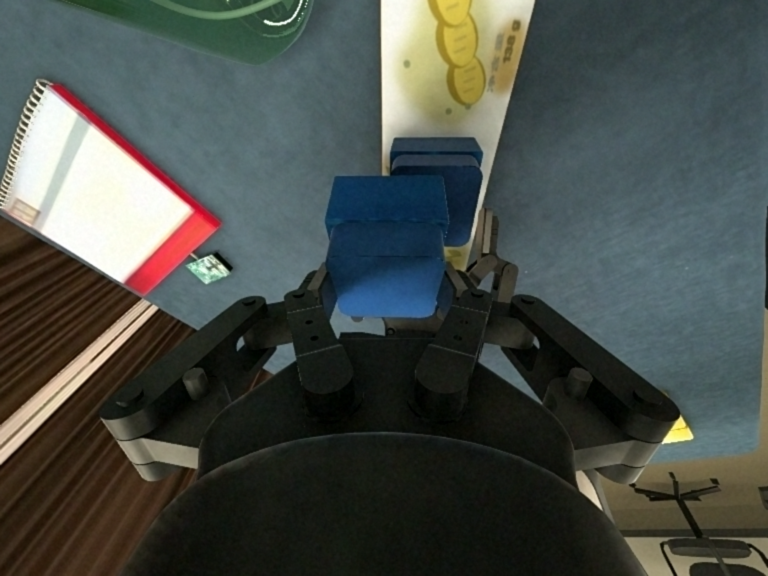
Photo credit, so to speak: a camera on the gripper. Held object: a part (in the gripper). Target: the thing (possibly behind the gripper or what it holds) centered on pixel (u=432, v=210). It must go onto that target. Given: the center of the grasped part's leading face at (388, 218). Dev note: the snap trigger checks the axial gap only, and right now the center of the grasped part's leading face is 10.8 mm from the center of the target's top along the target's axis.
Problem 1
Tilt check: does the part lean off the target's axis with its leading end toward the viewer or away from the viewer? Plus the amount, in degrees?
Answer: Toward, 14°
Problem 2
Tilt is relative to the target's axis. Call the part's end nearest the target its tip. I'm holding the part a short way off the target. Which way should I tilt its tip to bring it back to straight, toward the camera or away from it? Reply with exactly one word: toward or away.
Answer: away
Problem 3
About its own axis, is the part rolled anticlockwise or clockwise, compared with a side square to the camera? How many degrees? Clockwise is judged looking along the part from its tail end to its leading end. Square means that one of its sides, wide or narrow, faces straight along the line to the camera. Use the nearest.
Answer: Anticlockwise, 2°
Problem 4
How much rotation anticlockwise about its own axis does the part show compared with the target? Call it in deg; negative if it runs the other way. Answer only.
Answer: -1
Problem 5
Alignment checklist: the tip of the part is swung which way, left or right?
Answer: left
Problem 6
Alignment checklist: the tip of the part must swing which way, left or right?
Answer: right
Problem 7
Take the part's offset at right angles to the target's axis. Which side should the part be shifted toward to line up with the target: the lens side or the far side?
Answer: the lens side
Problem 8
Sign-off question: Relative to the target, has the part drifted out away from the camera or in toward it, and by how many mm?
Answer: Out away from the camera, 2.1 mm
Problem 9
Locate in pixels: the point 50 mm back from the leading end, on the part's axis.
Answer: (386, 277)
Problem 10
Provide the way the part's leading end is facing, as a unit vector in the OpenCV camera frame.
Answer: [0.03, -0.83, 0.56]
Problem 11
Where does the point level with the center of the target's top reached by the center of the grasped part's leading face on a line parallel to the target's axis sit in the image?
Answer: (390, 211)
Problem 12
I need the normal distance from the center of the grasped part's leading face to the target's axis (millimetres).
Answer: 29.4 mm
